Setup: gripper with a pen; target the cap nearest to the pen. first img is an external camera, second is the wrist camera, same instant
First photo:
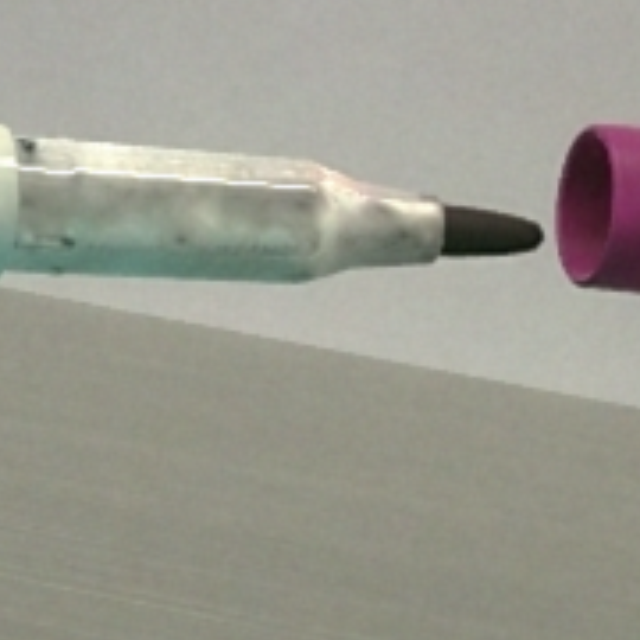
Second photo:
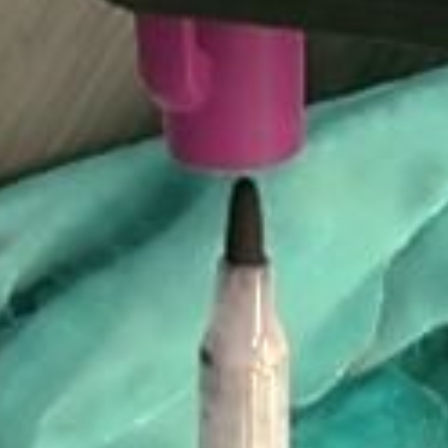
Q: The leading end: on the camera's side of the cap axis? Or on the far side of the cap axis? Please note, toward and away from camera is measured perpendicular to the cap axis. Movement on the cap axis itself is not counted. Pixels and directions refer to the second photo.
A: Far side

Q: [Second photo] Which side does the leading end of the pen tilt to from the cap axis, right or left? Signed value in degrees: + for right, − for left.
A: +3

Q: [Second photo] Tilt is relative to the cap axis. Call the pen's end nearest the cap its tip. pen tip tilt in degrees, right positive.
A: 3
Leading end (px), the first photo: (543, 236)
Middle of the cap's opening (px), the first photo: (584, 205)
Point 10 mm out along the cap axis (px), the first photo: (441, 194)
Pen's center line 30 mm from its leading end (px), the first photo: (97, 209)
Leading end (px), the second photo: (245, 176)
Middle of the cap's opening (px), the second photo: (235, 149)
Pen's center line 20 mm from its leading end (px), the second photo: (242, 387)
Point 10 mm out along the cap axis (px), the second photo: (241, 263)
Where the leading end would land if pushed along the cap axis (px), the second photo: (243, 137)
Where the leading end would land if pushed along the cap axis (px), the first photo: (592, 240)
